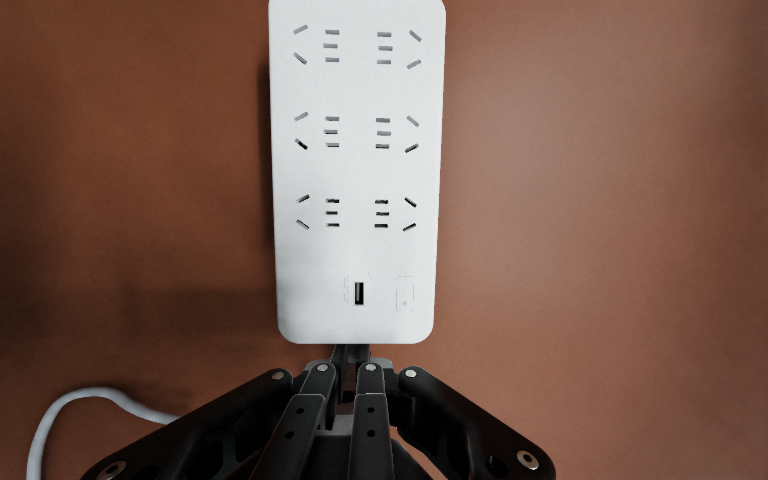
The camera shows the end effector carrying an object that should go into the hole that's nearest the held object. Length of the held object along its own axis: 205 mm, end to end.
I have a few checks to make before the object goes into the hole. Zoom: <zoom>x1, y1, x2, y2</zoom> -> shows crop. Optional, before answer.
<zoom>300, 290, 450, 440</zoom>
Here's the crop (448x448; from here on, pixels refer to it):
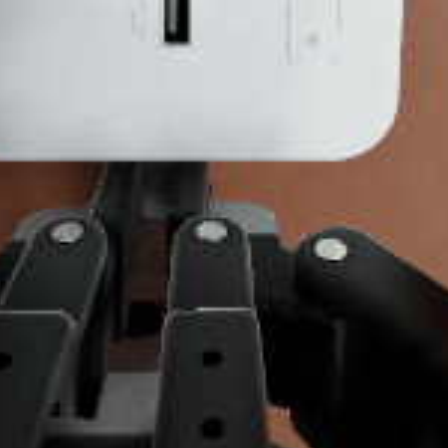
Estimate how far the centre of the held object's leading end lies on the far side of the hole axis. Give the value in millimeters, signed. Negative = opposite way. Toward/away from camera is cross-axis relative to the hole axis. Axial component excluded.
4.5
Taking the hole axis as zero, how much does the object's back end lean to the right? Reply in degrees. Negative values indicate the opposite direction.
-1
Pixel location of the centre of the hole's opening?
(137, 318)
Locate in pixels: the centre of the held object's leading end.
(161, 207)
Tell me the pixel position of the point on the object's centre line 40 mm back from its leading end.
(161, 24)
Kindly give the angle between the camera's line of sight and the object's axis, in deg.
56 degrees
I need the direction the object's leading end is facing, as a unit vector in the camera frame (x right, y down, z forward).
[-0.02, 0.99, 0.11]
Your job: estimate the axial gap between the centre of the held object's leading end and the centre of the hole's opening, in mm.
21.3 mm
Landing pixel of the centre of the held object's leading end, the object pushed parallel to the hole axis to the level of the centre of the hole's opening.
(158, 300)
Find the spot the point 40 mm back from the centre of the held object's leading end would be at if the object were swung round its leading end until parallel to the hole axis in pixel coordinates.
(165, 24)
